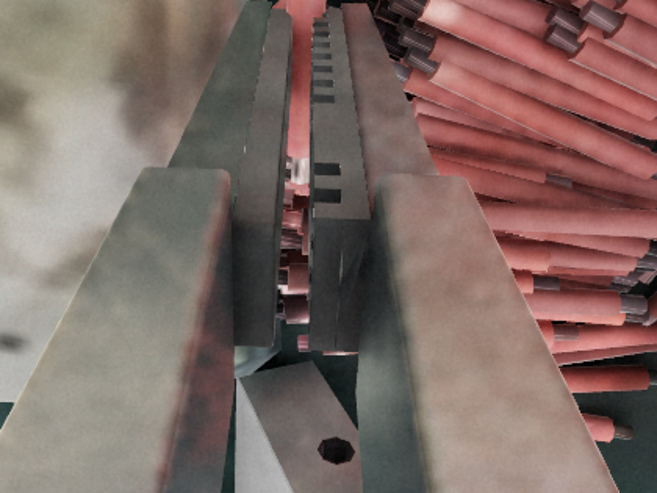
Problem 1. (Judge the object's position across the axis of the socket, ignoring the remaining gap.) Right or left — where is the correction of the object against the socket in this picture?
Right
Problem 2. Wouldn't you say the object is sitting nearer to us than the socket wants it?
Yes
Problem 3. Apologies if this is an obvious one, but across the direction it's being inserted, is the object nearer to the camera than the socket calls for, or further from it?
nearer
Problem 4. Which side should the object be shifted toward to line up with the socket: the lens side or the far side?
the far side
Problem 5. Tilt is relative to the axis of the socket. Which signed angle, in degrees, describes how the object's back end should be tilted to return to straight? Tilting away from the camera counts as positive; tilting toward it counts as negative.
+7°
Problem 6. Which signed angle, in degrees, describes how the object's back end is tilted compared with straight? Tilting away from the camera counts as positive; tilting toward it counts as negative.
-7°
